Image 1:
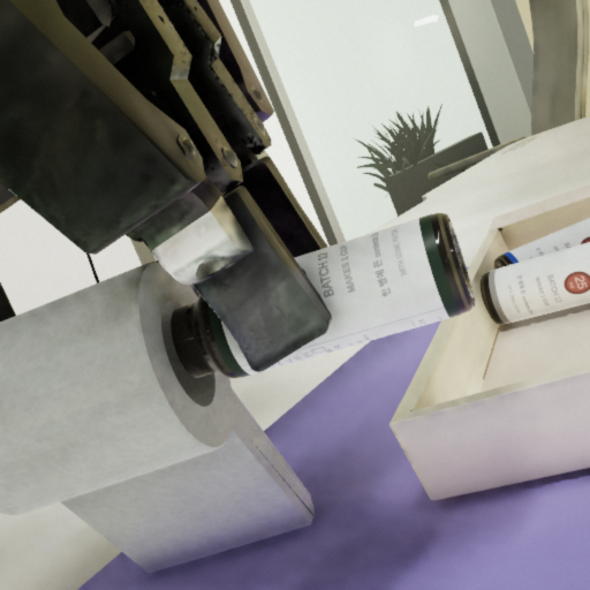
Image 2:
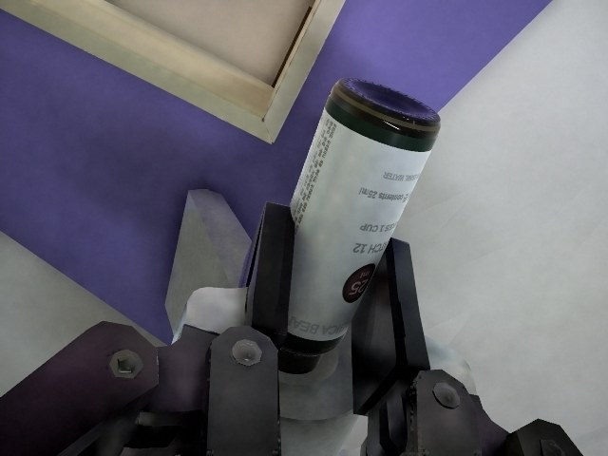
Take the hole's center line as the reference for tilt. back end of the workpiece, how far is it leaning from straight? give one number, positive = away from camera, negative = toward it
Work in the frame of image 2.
+3°
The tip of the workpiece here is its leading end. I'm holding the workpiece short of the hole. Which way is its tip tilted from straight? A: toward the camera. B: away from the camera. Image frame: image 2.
A
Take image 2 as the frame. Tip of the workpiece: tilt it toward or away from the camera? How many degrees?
Away, 3°
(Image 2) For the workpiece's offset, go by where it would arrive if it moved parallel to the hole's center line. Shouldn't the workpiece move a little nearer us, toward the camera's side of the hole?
No
